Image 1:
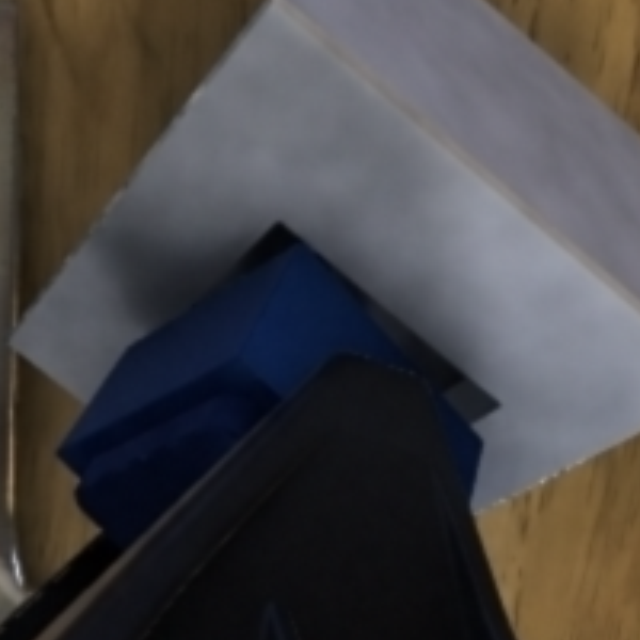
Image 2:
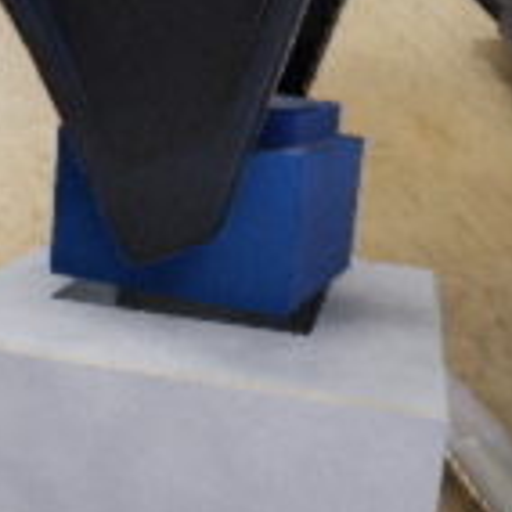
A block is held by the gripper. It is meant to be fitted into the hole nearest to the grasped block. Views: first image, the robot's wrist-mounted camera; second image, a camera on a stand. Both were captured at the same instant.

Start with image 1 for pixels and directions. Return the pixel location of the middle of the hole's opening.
[306, 380]

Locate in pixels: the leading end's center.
[295, 391]

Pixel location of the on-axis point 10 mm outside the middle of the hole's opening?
[279, 437]

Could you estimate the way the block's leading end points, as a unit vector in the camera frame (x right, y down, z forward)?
[0.37, -0.56, 0.74]

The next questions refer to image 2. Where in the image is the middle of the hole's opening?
[202, 286]

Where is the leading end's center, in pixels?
[208, 270]

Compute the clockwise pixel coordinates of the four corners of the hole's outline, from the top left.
[48, 297], [120, 248], [332, 277], [310, 336]

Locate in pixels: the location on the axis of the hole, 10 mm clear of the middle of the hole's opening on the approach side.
[209, 215]

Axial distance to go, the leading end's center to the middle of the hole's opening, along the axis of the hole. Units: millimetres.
2.3 mm

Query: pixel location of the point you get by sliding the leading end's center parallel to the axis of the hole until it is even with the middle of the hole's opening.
[207, 286]

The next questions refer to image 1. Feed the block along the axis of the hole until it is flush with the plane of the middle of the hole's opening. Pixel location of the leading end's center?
[301, 378]

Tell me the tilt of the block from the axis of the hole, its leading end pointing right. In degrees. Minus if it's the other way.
-1

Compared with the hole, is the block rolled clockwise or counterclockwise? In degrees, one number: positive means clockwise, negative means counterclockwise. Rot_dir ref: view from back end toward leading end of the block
10

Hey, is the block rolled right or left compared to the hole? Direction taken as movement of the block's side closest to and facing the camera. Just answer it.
Right

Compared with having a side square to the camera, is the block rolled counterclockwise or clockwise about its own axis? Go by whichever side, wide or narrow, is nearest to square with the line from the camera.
Clockwise
